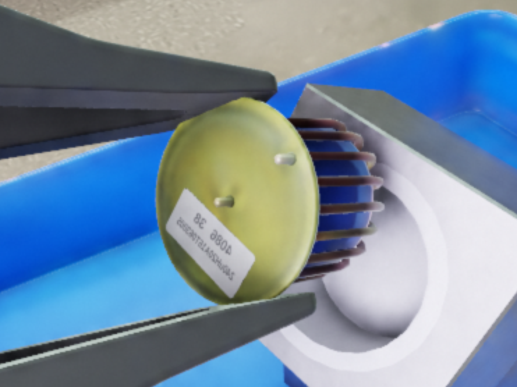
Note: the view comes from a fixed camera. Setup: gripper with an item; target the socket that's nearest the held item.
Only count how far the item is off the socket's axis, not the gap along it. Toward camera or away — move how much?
1.3 mm toward the camera.
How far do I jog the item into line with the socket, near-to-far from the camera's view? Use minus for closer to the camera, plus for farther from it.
-1.3 mm
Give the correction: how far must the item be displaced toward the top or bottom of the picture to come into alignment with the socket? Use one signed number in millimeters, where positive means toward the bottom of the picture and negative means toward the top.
+13.4 mm
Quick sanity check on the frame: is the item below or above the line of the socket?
Above
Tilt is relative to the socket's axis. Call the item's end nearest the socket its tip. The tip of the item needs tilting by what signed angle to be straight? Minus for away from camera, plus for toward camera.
-2°
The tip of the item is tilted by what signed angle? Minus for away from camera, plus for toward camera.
+2°
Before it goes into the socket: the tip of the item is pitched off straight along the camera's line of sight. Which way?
Toward the lens
